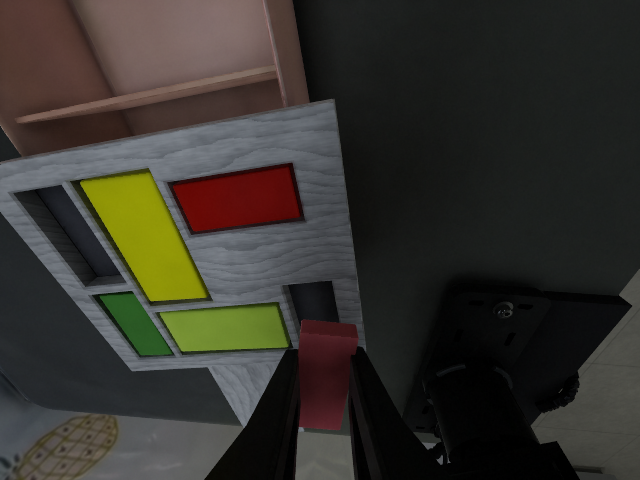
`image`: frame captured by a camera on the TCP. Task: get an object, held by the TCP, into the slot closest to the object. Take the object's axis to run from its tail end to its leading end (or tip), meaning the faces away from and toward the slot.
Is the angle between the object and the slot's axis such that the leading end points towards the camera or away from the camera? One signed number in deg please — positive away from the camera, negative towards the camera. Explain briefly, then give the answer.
If it were straight, the object would be seen about 56° from end-on
It's seen about 45° from end-on
Its tail end leans 56 - 45 = 11° towards the camera, so its leading end points away from the camera
Answer: +11
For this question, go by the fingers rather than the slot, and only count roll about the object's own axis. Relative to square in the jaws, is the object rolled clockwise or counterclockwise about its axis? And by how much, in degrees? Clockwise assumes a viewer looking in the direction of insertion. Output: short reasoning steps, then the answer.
Across its leading end, its midline runs from (296,366) to (347,371)
Square in the fingers, that would run from (296,369) to (347,368)
So it's rolled about 7° clockwise
Answer: clockwise, 7°
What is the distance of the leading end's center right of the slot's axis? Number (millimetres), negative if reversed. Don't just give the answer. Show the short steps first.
Leading end at (321,368), slot at (315,322)
Gap along the axis ≈ 25.0 mm
Pushed straight in, it lands at (324,318)
Its miss has a component of 8.7 px right
Scale that way ≈ 2.2 px/mm
Offset = 8.7 / 2.2 = 4.0 mm
Answer: +4.0
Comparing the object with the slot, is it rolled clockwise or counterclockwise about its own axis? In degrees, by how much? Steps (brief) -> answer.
Across its leading end, its midline runs from (296,366) to (347,371)
Matched to the slot, that would run from (296,372) to (347,365)
So it's rolled about 16° clockwise
Answer: clockwise, 16°
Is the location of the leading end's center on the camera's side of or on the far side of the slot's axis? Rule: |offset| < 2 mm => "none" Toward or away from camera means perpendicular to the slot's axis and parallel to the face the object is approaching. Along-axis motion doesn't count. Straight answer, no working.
camera's side
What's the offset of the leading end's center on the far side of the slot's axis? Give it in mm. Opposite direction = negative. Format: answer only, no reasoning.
-3.1
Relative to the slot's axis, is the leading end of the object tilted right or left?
left
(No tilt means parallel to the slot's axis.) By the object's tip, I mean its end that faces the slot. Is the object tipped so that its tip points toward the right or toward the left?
Its tip points toward the left.
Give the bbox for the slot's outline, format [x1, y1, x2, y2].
[280, 280, 346, 356]
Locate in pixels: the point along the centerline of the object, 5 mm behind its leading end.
(322,380)
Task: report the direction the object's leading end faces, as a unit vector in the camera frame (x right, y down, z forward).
[0.00, -0.34, 0.94]
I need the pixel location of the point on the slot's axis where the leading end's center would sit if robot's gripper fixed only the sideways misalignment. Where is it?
(311,373)
